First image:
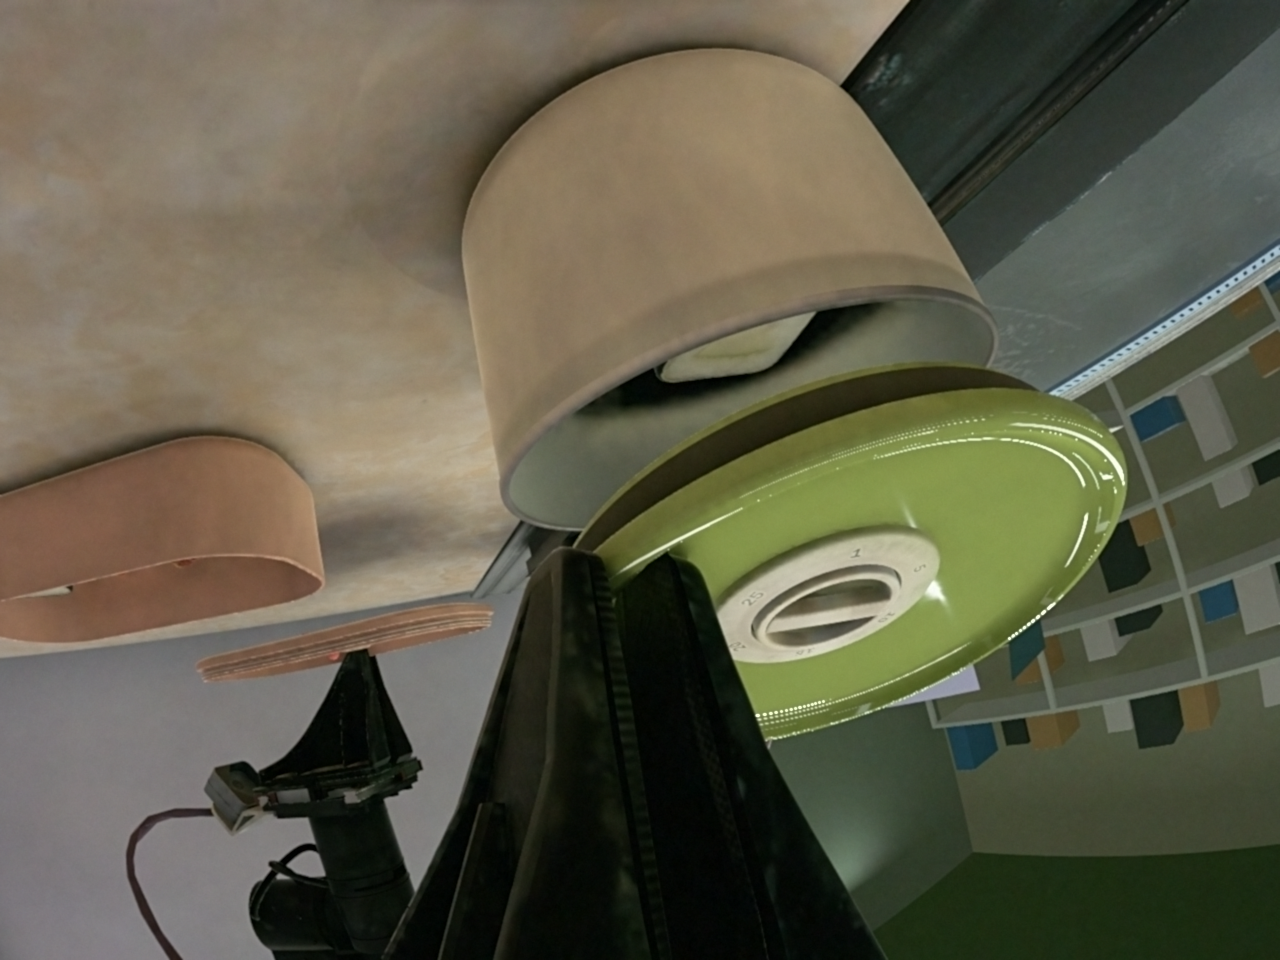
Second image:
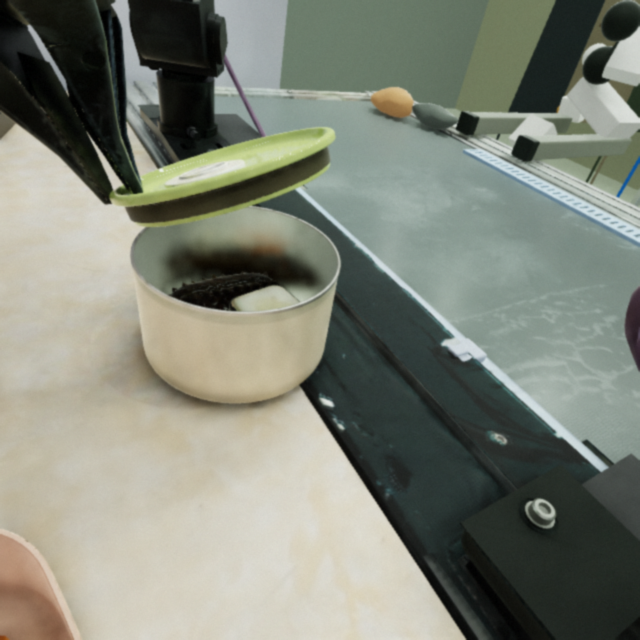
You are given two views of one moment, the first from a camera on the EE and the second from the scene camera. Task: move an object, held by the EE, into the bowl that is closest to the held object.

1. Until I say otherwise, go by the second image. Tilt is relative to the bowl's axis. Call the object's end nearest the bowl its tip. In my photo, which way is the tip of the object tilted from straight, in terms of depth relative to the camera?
Toward the camera

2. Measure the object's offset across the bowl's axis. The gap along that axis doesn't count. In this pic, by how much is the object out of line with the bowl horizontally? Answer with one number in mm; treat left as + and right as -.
+5 mm

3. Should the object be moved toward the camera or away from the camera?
toward the camera

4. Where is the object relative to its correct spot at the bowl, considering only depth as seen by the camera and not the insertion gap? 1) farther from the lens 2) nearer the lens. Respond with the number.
1

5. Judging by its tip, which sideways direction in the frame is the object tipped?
Right

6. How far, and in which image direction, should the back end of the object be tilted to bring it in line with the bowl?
21° to the right

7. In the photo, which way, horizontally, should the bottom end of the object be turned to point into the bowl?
Left
